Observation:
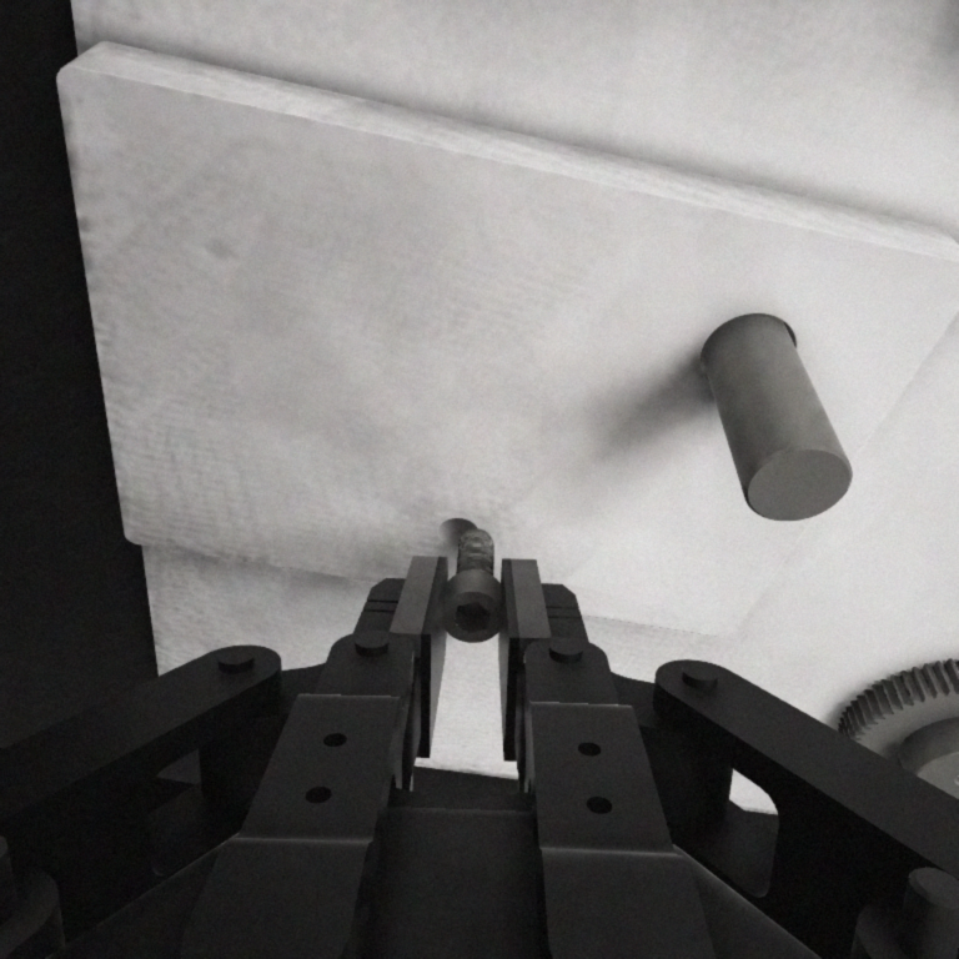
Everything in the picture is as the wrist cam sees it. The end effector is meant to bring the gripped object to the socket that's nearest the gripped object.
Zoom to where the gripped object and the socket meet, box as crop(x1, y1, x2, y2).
crop(390, 480, 580, 670)
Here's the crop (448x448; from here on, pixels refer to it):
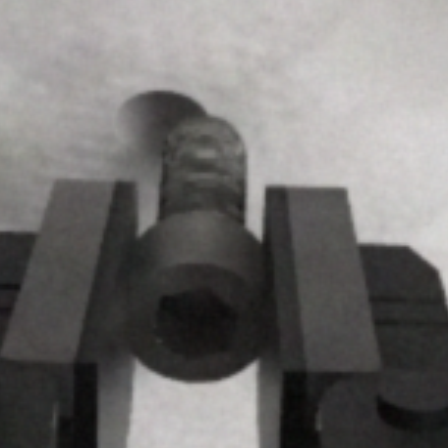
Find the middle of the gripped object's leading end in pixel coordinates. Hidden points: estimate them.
(205, 151)
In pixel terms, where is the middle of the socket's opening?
(162, 125)
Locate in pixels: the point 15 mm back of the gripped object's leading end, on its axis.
(200, 238)
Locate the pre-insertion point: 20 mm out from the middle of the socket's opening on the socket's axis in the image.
(149, 288)
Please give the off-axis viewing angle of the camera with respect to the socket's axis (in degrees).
46
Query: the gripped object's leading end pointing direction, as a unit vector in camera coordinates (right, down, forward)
[0.03, -0.44, 0.90]
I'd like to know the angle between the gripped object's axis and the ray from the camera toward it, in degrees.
31
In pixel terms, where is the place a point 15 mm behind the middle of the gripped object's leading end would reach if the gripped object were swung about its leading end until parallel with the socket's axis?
(198, 273)
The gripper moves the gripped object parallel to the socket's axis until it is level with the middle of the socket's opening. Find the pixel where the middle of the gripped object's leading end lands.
(206, 129)
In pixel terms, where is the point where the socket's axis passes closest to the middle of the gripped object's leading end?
(160, 146)
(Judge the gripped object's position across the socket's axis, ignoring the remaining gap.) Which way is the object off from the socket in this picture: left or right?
right
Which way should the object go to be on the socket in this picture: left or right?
left
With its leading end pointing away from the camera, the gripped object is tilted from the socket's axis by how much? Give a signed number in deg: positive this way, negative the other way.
16
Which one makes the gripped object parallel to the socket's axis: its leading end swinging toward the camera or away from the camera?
toward
